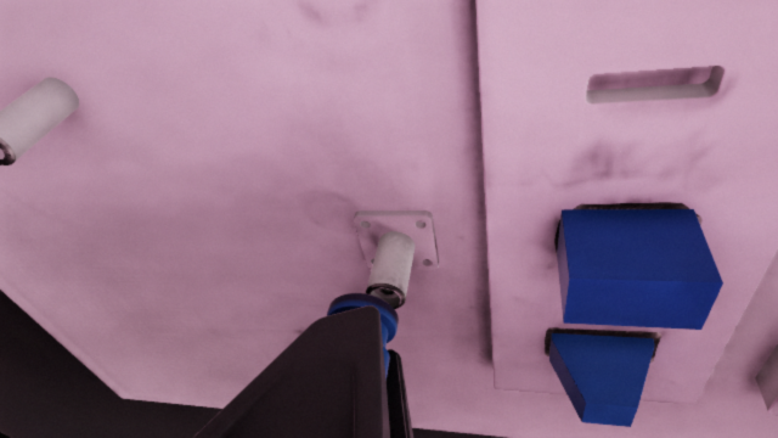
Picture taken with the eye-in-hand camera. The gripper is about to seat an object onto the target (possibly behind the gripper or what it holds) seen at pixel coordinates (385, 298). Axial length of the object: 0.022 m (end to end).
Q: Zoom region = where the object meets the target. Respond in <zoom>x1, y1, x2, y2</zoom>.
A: <zoom>290, 250, 420, 380</zoom>
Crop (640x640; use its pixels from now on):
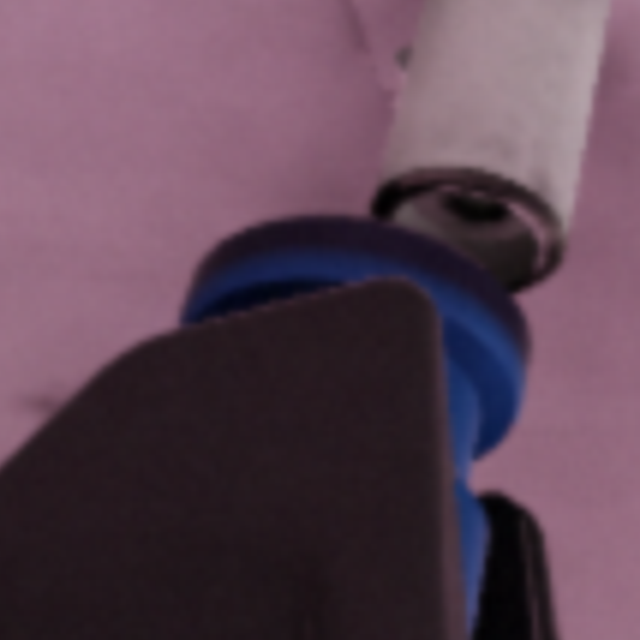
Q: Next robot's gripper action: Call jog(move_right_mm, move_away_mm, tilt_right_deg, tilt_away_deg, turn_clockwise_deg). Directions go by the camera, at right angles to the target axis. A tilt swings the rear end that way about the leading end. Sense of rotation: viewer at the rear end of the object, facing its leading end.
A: jog(3.5, -2.0, -1, 1, 0)
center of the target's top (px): [464, 240]
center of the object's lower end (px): [361, 316]
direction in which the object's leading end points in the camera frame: [0.14, -0.68, 0.72]
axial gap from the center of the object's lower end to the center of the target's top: 0.35 cm
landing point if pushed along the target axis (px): [378, 248]
